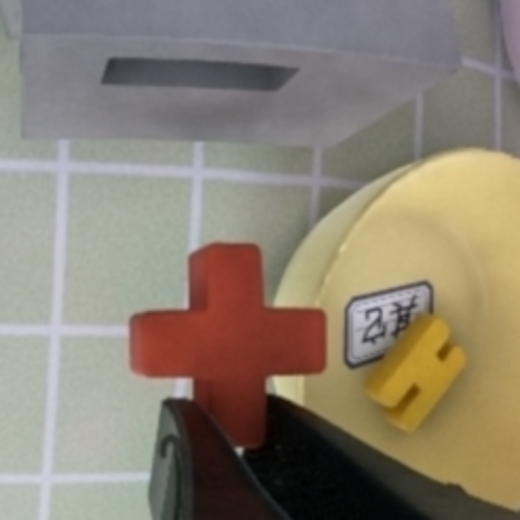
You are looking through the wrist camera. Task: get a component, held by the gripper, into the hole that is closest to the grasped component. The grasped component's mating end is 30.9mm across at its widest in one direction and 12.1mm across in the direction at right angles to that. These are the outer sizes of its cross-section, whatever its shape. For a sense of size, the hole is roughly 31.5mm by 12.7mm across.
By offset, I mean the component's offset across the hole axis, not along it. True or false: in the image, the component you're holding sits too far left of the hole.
False
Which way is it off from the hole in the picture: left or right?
Right
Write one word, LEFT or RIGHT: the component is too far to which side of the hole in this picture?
RIGHT
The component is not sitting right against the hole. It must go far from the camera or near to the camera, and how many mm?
Near to the camera, by 9.5 mm.
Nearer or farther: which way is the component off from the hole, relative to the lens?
Farther
